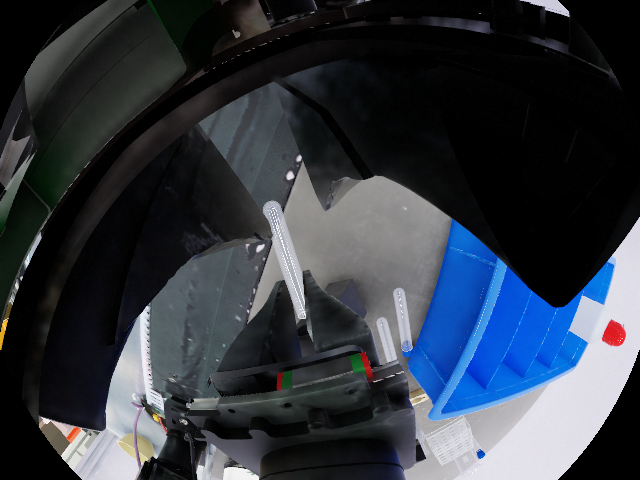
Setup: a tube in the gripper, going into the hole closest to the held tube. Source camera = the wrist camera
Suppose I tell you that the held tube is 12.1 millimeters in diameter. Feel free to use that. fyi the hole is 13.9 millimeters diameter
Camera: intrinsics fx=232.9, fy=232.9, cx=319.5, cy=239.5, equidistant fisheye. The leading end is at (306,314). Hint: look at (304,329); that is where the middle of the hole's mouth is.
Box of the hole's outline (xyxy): [295, 323, 314, 336]
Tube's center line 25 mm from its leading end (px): (294,279)
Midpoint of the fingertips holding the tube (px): (301,293)
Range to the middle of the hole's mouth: 16.3 cm
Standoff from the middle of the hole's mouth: 11.0 mm
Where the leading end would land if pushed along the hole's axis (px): (313,327)
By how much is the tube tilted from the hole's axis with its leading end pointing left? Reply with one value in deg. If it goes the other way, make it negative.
8
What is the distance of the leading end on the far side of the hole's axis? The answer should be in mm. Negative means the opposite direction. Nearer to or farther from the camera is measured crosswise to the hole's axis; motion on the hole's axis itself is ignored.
-3.0
